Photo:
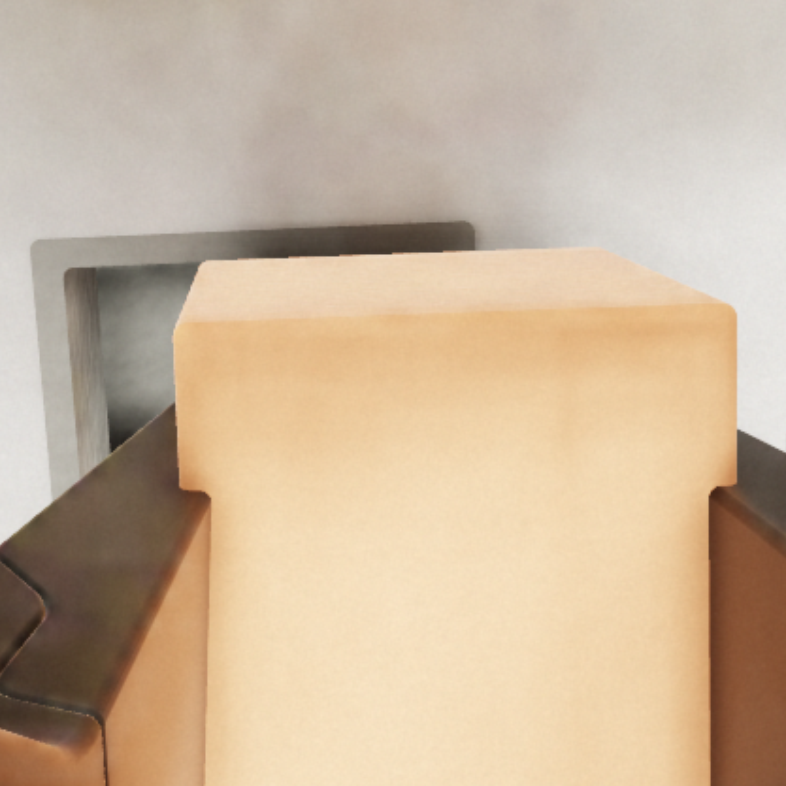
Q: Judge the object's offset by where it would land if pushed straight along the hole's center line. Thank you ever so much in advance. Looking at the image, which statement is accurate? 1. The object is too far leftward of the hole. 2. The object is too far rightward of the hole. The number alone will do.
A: 2

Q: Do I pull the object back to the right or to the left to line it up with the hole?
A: left

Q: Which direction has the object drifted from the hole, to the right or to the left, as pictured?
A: It has drifted to the right.

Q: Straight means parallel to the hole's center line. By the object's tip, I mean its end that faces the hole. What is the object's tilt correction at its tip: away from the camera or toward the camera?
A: The tip needs 6° toward the camera.

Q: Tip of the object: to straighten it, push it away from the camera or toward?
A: Toward

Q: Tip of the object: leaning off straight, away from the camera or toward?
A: Away

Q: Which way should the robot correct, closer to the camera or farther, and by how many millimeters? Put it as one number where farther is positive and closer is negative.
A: +2.1 mm

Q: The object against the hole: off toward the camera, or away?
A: toward the camera

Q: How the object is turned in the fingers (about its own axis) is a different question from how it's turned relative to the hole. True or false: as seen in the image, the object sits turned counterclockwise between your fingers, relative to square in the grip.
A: True

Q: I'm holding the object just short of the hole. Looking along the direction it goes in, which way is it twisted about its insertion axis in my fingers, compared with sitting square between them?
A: Counterclockwise
